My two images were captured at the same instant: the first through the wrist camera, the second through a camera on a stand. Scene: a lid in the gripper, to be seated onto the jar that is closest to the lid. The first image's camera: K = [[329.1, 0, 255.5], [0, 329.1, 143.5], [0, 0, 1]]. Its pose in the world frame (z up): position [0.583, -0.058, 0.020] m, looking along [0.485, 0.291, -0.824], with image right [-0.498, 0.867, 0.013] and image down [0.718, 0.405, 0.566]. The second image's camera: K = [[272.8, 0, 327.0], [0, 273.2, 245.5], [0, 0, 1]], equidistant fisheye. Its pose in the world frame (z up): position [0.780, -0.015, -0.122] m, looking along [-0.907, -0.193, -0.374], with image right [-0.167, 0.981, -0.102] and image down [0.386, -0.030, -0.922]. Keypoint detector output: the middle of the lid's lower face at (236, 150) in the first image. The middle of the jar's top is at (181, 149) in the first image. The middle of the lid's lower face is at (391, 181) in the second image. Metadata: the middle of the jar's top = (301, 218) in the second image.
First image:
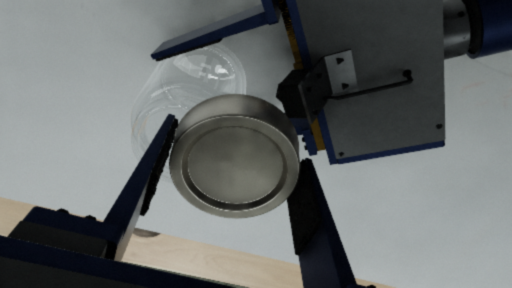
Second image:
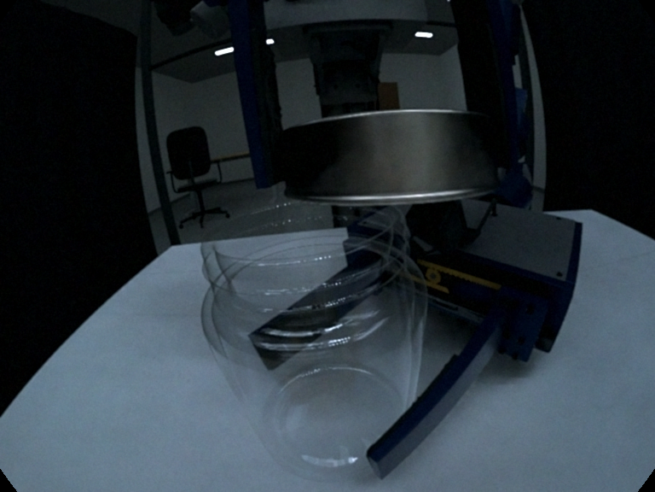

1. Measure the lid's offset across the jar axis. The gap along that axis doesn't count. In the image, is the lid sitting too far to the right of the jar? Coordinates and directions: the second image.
Yes
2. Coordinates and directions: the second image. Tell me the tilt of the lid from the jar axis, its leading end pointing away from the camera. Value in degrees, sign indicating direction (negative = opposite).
-1
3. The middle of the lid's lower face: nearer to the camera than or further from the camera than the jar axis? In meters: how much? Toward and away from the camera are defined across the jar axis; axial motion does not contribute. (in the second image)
further, 0.0162 m
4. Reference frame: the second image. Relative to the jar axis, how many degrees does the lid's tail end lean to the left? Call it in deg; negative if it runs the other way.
1
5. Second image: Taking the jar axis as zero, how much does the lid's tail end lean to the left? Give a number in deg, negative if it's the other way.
1
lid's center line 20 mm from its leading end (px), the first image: (235, 171)
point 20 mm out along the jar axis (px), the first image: (175, 169)
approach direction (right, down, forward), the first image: [-0.01, -0.57, 0.82]
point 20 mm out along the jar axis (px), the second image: (292, 150)
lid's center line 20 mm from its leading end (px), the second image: (386, 123)
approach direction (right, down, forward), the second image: [0.10, 0.92, 0.37]
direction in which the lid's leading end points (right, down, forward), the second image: [0.12, 0.93, 0.35]
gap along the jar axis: 0.0061 m
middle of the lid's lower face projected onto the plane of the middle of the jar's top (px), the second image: (392, 198)
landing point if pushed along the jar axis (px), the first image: (236, 145)
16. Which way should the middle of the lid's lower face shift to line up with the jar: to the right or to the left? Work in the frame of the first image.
left
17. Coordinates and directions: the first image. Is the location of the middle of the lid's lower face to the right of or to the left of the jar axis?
right
